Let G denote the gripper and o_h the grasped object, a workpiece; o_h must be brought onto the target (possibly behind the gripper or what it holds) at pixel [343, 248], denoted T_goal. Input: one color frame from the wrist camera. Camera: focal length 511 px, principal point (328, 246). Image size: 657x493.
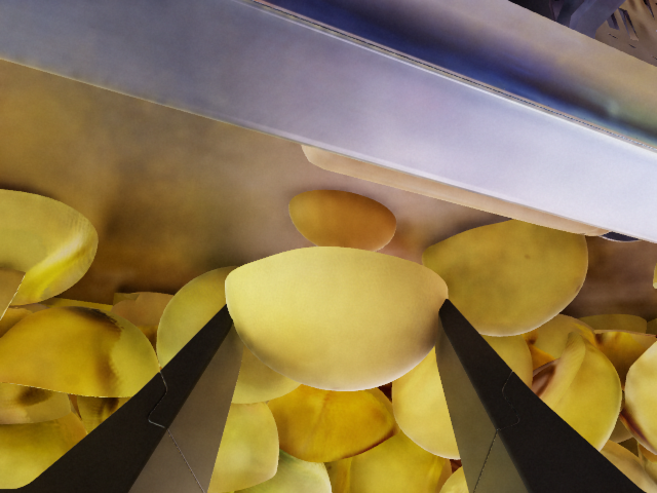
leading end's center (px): (338, 292)
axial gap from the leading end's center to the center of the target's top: 20.2 mm
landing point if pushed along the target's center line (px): (338, 236)

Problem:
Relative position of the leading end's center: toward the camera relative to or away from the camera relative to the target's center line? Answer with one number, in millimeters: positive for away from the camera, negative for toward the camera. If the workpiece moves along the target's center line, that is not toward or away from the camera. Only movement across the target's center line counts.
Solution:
-8.1

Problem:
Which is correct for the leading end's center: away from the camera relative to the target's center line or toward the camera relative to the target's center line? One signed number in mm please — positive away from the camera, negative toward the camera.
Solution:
-8.1
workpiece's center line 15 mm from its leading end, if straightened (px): (339, 339)

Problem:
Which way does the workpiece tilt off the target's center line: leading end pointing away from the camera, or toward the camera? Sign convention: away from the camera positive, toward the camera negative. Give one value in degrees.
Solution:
-2
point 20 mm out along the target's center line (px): (344, 302)
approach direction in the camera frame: [0.00, -0.88, 0.48]
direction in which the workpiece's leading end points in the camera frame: [-0.01, -0.89, 0.45]
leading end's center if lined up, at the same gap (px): (344, 302)
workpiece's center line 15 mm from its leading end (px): (339, 339)
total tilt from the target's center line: 2 deg
